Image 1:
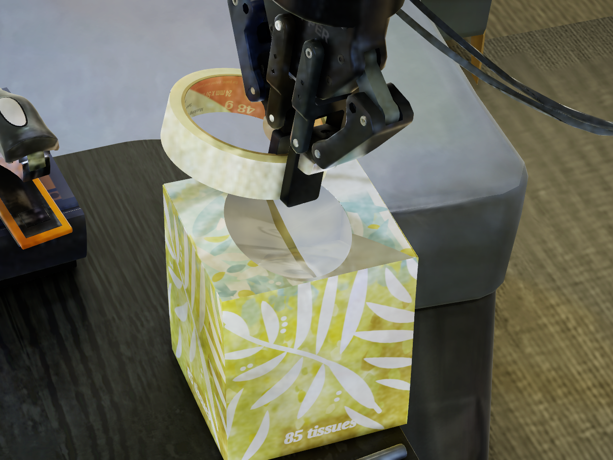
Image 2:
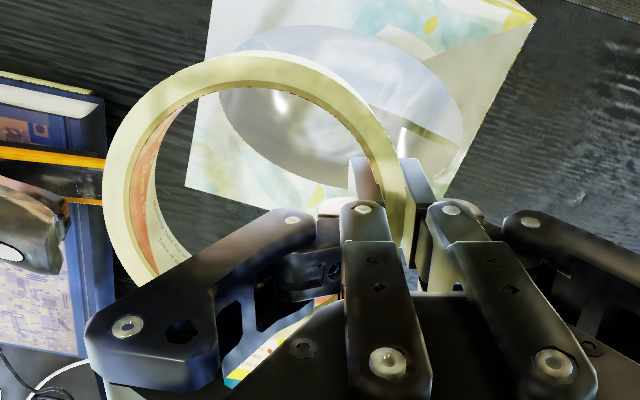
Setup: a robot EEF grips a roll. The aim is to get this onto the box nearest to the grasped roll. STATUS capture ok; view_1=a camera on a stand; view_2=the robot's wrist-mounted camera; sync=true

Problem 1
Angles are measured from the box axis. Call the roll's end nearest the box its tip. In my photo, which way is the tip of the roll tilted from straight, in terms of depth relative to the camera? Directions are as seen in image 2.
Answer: Away from the camera

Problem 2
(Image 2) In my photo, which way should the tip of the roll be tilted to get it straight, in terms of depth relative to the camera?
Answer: Toward the camera

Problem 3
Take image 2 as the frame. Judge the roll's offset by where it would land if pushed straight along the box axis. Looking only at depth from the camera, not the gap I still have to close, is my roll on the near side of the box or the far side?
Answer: It's on the far side.

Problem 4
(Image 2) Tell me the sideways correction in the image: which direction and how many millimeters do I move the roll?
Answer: Right, 20.7 mm

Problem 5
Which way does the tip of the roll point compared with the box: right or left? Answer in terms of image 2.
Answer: Left

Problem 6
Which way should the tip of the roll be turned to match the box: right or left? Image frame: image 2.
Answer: Right
